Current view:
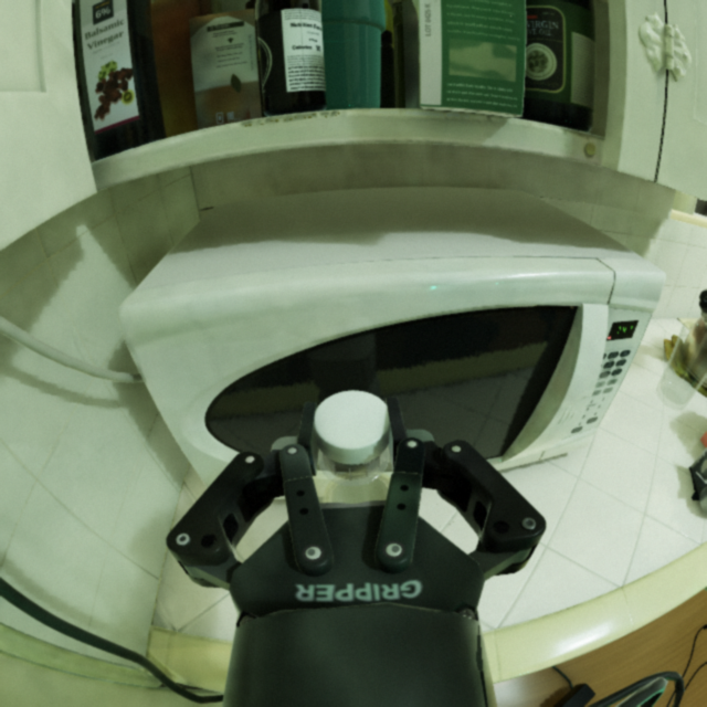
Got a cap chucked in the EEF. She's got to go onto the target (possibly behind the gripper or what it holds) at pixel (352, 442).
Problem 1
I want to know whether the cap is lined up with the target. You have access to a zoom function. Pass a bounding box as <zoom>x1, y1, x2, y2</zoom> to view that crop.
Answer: <zoom>310, 350, 440, 480</zoom>
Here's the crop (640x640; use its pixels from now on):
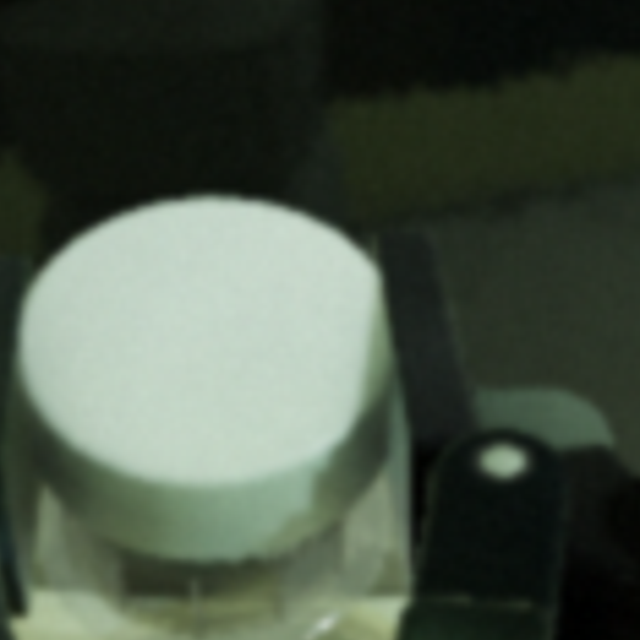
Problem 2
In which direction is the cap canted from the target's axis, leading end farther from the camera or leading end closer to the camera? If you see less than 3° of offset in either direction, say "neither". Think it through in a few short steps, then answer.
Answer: If it were straight, the cap would be seen about 39° from end-on
It's seen about 39° from end-on
Its rear end leans 39 - 39 = 0°
So: neither
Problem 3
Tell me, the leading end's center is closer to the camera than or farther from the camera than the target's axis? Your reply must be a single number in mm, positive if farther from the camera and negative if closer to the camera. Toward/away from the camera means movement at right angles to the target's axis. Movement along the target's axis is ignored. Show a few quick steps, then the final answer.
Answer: Leading end at [210, 409], target at [207, 455]
Gap along the axis ≈ 2.0 mm
Pushed straight on, it lands at [211, 420]
Its miss has a component of 33.9 px farther from the camera
Scale that way ≈ 7.11 px/mm
Offset = 33.9 / 7.11 = 4.8 mm
So: +4.8
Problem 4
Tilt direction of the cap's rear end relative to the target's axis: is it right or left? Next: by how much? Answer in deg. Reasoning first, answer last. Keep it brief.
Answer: Leading end at [210, 409]
10 mm back along its center line: [206, 350]
If it were straight, that would be at [206, 349]
The difference has a component of 0.6 px right
At about 9.59 px/mm, that's 0.6 / 9.59 = 0.1 mm
Its rear end leans asin(0.1 / 10) = 1° that way, so its leading end points left
So: right, 1°
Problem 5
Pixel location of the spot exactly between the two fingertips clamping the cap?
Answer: [206, 308]
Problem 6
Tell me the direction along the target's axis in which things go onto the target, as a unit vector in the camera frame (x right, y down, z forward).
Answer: [0.05, 0.79, 0.61]
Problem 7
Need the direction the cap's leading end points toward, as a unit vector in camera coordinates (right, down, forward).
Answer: [0.04, 0.79, 0.62]
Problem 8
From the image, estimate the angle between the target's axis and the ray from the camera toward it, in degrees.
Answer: 38°
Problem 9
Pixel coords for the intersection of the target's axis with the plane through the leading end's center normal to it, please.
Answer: [207, 444]
